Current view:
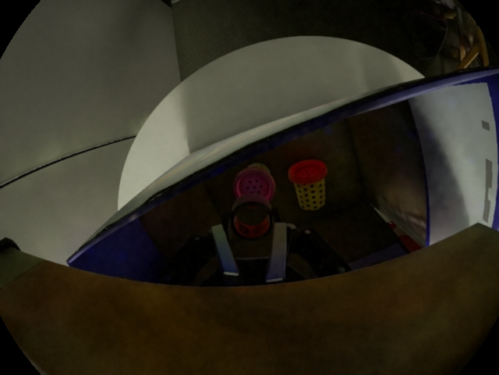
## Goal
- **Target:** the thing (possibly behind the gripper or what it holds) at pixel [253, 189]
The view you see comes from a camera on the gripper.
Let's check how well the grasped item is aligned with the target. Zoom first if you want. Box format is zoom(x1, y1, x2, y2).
zoom(190, 130, 310, 250)
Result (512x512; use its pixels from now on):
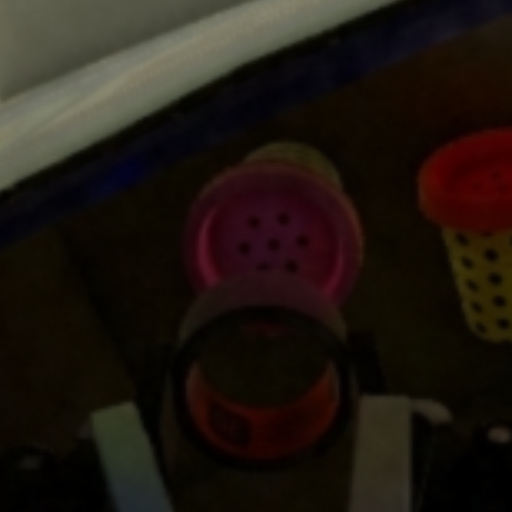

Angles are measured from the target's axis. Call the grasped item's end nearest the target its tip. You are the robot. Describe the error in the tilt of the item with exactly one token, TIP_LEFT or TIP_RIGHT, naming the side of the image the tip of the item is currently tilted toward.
TIP_LEFT

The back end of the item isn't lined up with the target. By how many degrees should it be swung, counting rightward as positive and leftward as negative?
-5°

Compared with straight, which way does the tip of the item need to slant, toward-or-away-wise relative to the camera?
Toward the camera

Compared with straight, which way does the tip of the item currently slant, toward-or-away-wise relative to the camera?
Away from the camera

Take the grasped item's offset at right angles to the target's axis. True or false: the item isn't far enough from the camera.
False

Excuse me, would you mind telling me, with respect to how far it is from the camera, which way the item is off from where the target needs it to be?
Too far from the camera

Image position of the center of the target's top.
[269, 256]

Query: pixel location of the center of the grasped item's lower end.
[263, 349]

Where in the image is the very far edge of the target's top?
[250, 333]

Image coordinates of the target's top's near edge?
[291, 173]

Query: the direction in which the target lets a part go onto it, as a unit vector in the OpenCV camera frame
[0.13, -0.37, 0.92]

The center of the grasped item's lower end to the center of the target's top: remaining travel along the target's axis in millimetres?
16 mm

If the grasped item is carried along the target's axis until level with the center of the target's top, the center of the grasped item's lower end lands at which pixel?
[269, 322]
